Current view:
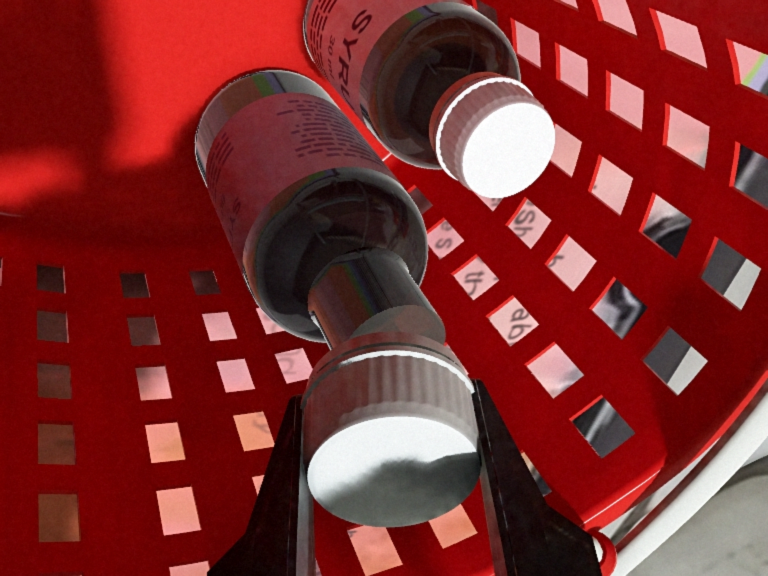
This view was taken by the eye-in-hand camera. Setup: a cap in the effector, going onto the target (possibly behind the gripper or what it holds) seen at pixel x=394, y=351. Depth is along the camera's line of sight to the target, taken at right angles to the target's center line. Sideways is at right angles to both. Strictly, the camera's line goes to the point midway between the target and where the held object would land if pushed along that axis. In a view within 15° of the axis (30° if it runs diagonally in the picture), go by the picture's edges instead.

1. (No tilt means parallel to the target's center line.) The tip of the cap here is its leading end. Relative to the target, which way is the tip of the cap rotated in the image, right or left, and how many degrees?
Right, 16.8 degrees
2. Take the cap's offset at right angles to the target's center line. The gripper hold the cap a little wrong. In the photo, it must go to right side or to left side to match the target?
Right side
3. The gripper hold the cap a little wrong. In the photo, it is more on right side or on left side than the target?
Left side
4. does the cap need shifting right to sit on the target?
yes
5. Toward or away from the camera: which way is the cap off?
Toward the camera
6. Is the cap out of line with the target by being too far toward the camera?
Yes
